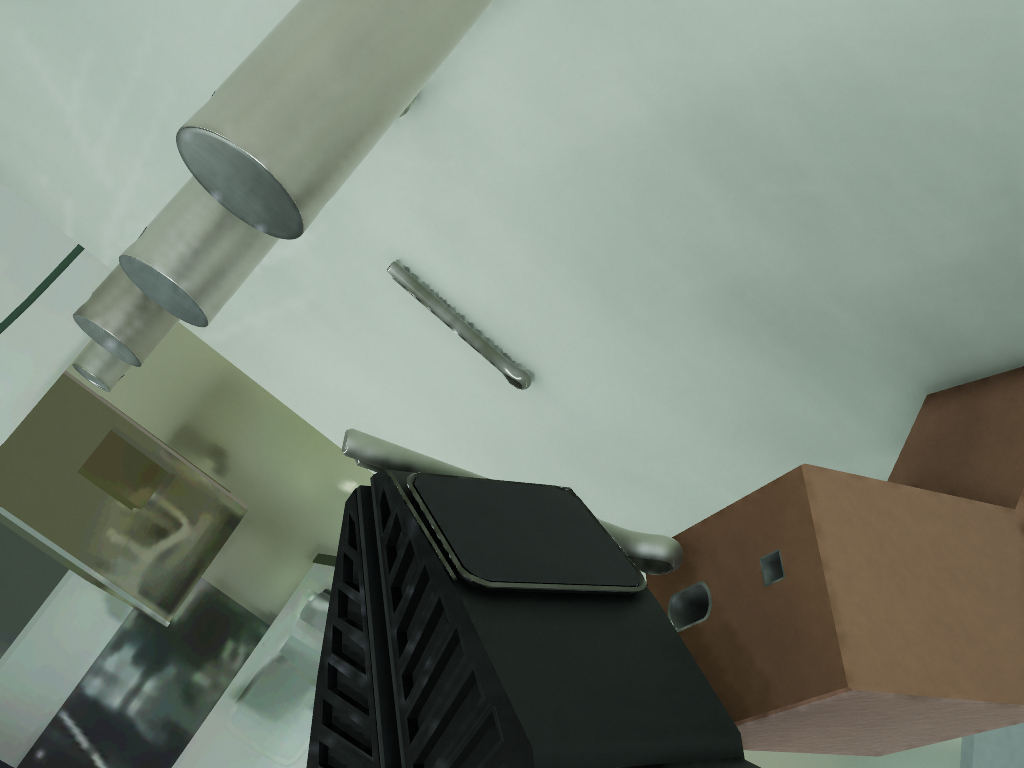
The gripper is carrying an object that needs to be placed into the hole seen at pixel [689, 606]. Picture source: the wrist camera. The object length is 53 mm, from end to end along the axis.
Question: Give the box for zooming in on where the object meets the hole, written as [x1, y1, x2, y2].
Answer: [580, 450, 790, 660]
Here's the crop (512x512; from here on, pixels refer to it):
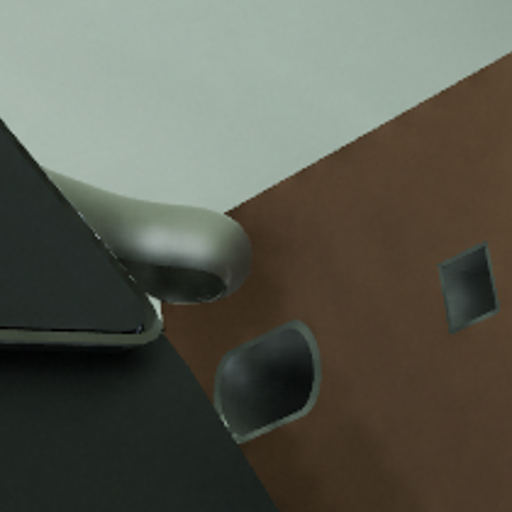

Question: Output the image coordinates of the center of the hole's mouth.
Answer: (265, 382)

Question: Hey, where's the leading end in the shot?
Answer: (237, 274)

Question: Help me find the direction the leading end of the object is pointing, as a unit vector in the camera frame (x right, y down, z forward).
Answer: [0.85, 0.35, 0.40]

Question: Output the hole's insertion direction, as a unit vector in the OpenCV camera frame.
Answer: [0.87, 0.20, 0.45]

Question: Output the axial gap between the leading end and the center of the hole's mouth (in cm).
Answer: 0.5 cm

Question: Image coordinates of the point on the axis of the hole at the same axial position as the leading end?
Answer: (200, 374)

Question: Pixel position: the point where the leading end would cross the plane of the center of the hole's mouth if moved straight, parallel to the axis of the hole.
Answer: (302, 283)

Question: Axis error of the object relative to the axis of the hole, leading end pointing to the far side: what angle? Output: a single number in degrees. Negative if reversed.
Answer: -1

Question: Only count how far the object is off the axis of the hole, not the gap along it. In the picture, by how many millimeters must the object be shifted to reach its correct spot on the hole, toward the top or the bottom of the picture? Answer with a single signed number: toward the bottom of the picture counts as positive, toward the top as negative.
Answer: +6 mm

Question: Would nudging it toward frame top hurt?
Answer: Yes

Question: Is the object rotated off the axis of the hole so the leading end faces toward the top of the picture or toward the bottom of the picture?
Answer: Down

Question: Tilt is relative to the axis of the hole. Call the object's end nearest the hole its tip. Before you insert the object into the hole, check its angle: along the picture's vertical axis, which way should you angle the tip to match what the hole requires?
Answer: Up

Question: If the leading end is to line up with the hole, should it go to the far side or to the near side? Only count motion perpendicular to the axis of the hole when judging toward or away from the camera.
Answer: Far side

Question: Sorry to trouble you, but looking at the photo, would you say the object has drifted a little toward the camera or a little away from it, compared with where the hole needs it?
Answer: toward
